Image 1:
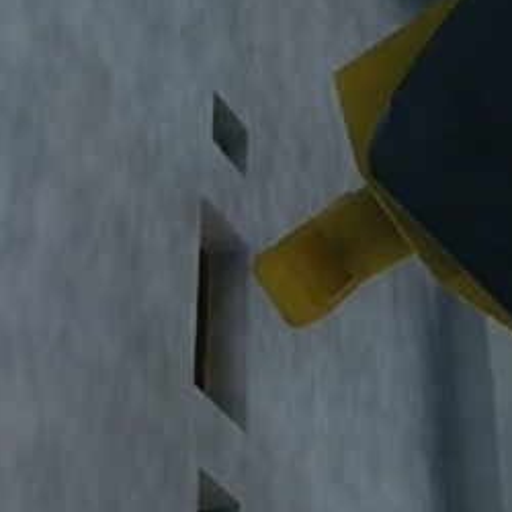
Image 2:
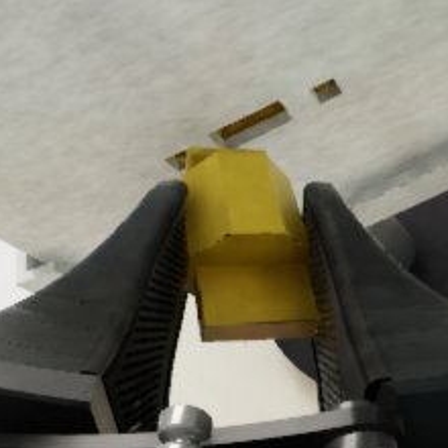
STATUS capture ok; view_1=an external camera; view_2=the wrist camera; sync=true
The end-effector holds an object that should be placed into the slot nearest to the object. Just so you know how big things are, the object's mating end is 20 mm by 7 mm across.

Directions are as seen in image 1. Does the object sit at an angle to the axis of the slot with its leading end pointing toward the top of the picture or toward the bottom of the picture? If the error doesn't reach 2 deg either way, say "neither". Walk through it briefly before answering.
Leading end at (306, 268)
10 mm back along its center line: (403, 211)
If it were straight, that would be at (418, 235)
The difference has a component of 27.2 px toward the top of the picture
At about 12.08 px/mm, that's 27.2 / 12.08 = 2.3 mm
Its tail end leans asin(2.3 / 10) = 13° that way, so its leading end points toward the bottom of the picture
So: down

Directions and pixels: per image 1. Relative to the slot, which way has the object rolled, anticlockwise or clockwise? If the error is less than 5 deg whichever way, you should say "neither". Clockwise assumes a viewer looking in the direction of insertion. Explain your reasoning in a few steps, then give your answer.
Across its leading end, its midline runs from (282, 234) to (329, 302)
Matched to the slot, that would run from (279, 249) to (332, 286)
So it's rolled about 41° clockwise
So: clockwise

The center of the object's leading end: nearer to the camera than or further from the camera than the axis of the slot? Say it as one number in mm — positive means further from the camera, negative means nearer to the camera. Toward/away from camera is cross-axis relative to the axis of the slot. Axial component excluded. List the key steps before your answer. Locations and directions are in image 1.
Image 1: leading end at (306, 268), slot at (224, 309)
Image 2: leading end at (225, 157), slot at (250, 128)
Let g be the gap along the axis, d the offset away from image 1's camera, and s the offset downward in image 1
s ≈ -1.6 mm
In image 1 it looks 7.7 mm out along the axis: 0.91 g + 0.41 d = 7.7
In image 2 it looks -7.7 mm across the axis (right is positive): 0.88 d - 0.47 s = -7.7
Solving: g = 12.8 mm, d = -9.6 mm
So: -9.6

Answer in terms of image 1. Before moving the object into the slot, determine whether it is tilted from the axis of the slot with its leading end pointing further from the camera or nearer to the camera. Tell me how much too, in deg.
further, 5 deg

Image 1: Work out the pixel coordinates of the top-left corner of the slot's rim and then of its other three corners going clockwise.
(205, 199), (249, 247), (245, 426), (197, 380)

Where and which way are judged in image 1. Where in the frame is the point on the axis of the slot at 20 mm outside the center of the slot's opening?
(426, 252)

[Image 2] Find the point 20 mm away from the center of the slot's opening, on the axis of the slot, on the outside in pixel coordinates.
(263, 187)

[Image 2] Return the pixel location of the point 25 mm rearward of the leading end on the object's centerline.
(239, 228)

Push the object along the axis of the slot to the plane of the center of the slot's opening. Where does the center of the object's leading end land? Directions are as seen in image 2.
(219, 119)

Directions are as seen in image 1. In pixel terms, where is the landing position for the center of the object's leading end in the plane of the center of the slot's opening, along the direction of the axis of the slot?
(178, 305)

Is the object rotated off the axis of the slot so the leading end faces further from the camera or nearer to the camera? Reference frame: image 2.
further

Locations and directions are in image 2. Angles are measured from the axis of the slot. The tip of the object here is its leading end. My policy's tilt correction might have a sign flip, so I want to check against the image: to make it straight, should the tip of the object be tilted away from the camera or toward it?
The tip should be tilted toward the camera.
